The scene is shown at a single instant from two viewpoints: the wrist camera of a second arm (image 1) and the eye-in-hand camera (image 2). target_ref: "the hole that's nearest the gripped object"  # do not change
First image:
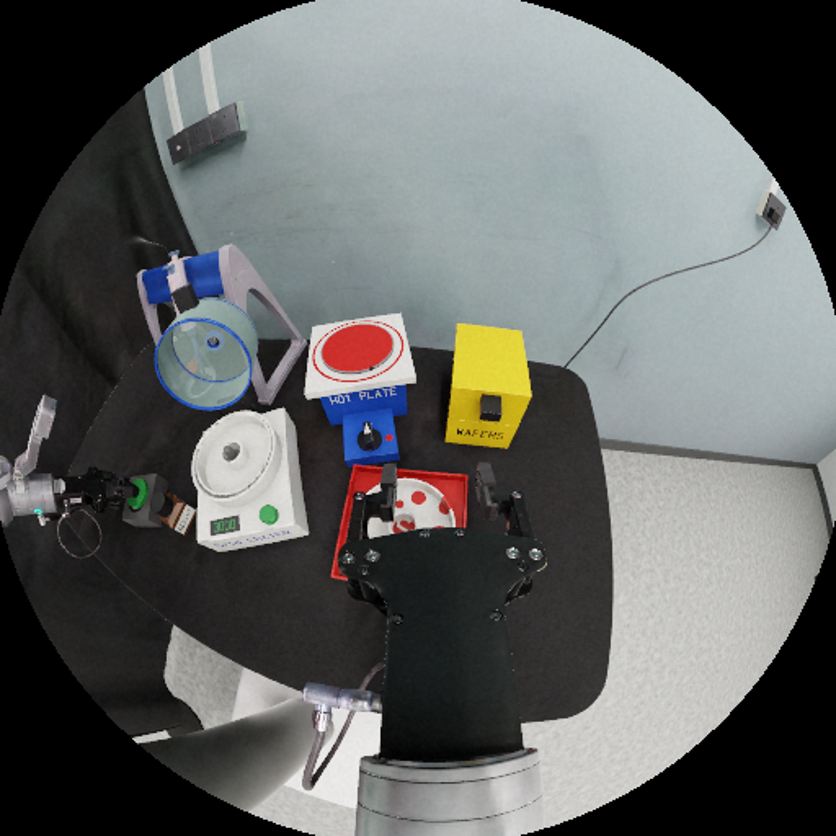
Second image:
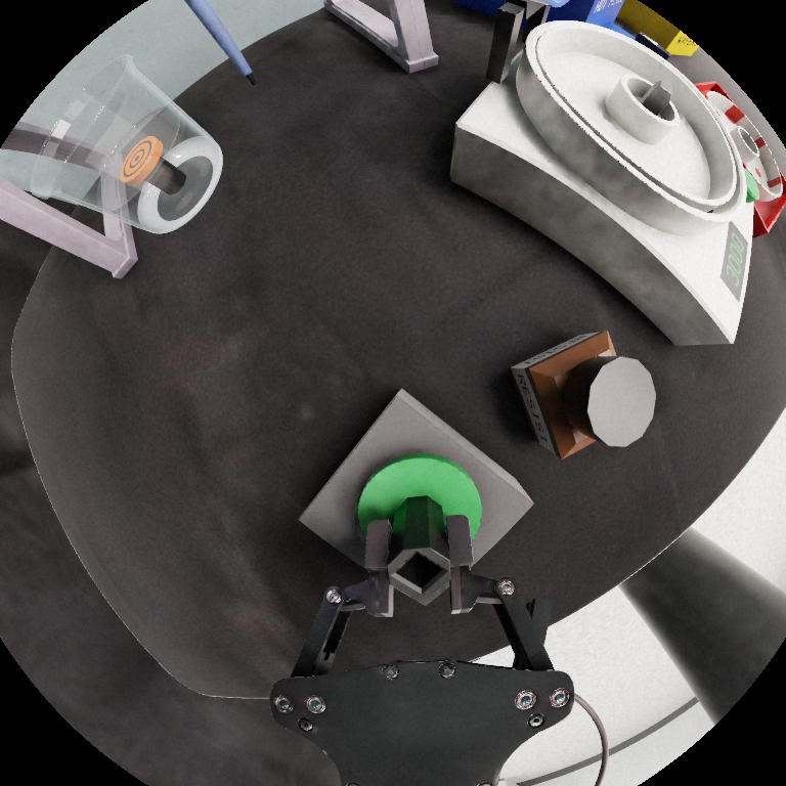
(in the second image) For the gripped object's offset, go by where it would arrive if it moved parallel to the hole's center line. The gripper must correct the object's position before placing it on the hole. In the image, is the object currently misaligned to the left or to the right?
To the right
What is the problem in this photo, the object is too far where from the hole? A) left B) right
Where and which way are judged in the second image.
B
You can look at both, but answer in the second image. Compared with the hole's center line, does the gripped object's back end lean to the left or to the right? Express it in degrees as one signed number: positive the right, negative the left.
1
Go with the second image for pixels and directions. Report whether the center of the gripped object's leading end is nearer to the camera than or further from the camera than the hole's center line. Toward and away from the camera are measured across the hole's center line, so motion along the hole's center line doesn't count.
nearer
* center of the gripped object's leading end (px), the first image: (139, 494)
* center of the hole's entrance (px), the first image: (137, 497)
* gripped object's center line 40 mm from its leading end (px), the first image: (123, 484)
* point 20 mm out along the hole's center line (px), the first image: (129, 492)
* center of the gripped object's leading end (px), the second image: (419, 508)
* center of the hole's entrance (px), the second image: (412, 521)
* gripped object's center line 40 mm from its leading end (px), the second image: (419, 559)
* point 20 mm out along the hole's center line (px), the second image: (410, 543)
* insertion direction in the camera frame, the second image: [0.10, -0.09, 0.99]
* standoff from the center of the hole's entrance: 4.3 mm
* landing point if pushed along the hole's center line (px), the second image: (419, 504)
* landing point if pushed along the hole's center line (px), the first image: (140, 495)
